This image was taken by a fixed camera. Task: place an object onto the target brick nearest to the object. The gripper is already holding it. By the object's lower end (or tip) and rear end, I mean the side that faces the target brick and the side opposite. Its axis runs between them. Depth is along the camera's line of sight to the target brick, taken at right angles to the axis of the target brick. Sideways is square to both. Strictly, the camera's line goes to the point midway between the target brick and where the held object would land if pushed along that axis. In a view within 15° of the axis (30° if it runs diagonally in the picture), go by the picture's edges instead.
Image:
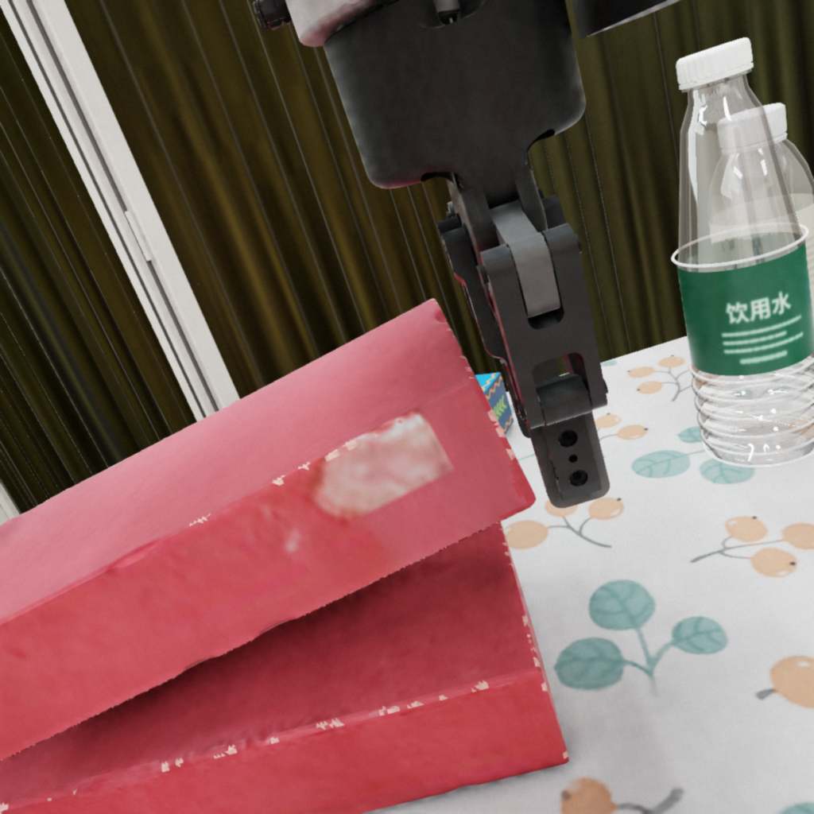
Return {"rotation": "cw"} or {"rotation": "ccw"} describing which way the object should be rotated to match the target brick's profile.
{"rotation": "cw"}
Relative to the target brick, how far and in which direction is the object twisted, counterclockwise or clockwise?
It's twisted 3° counterclockwise.
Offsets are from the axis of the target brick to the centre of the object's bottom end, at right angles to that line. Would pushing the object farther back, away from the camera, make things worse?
No
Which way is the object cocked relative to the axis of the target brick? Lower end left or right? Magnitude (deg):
right, 9°
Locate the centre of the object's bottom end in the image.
[245, 560]
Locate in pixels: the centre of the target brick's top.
[256, 642]
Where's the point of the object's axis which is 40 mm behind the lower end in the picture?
[191, 485]
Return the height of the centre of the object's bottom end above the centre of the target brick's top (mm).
43.9 mm
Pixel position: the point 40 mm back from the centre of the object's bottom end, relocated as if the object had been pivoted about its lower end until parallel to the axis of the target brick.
[206, 479]
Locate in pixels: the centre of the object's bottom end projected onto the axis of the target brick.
[217, 564]
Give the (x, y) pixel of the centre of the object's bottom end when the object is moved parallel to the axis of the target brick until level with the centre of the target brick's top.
[284, 641]
